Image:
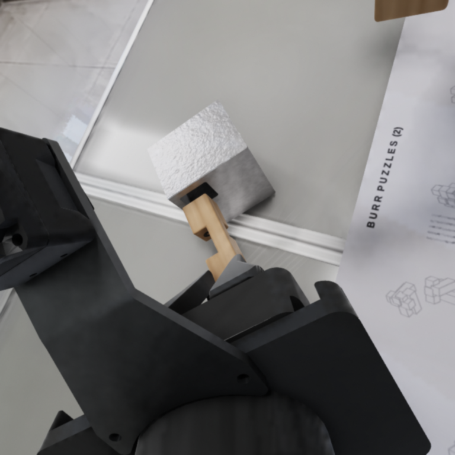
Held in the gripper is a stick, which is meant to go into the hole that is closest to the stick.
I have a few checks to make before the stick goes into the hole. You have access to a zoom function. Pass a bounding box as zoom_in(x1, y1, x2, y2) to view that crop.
zoom_in(130, 180, 250, 300)
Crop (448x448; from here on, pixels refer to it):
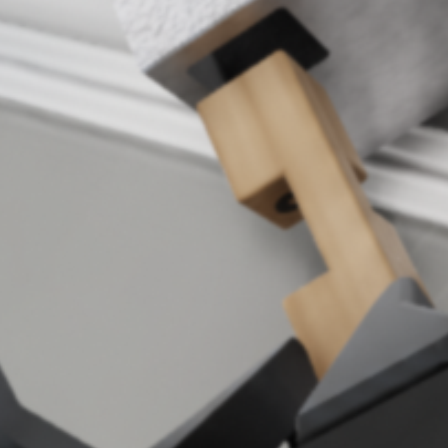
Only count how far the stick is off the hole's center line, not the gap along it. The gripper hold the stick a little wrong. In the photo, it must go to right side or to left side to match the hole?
Right side
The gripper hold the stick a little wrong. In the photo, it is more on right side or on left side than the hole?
Left side
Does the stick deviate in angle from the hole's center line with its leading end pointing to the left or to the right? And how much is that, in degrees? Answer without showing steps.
left, 1°
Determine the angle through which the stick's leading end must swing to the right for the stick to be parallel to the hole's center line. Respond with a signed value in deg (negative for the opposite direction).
+1
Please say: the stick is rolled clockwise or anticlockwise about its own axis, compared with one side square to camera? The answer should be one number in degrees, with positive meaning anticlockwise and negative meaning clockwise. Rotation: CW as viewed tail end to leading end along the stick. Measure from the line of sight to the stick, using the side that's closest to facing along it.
+15
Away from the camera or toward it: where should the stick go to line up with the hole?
Toward it
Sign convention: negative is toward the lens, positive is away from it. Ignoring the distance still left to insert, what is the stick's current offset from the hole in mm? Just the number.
4.0
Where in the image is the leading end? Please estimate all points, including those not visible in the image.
(260, 94)
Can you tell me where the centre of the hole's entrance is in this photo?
(260, 62)
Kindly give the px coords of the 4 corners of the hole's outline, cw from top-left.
(183, 70), (282, 5), (332, 54), (239, 114)
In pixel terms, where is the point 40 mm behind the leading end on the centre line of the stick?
(348, 281)
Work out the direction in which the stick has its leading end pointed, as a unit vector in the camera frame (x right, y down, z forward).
[-0.40, -0.80, 0.45]
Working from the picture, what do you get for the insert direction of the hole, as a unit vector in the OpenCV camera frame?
[-0.39, -0.80, 0.46]
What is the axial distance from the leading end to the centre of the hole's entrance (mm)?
3.6 mm
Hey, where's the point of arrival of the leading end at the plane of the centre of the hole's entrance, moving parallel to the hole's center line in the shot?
(253, 79)
